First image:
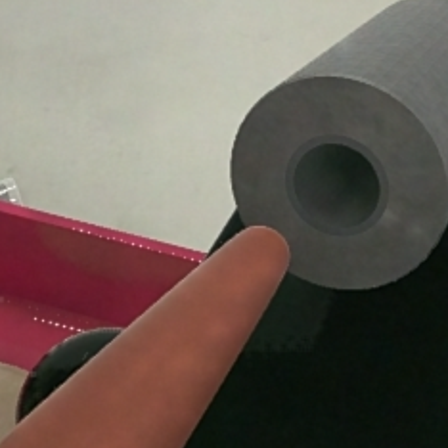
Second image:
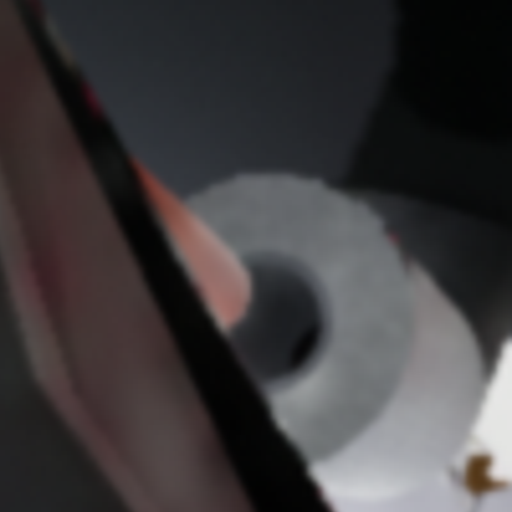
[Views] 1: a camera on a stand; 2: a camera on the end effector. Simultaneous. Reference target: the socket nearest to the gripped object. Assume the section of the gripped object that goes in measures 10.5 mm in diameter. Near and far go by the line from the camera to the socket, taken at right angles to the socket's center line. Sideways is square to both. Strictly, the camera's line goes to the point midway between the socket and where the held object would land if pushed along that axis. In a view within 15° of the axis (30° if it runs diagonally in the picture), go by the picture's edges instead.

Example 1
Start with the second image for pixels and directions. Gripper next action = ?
Shift the gripped object 2 mm away from the camera. Then guide it straight in.
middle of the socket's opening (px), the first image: (336,186)
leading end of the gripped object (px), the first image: (265,248)
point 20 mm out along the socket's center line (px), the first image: (280,252)
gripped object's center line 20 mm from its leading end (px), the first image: (185,343)
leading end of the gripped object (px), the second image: (218,294)
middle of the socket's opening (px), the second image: (261,322)
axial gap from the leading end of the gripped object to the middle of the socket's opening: 20 mm
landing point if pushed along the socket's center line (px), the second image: (276,329)
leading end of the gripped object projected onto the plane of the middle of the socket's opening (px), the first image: (324,182)
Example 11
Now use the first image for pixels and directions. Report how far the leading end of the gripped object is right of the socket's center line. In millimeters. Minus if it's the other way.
-2
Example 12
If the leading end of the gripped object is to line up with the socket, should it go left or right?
right
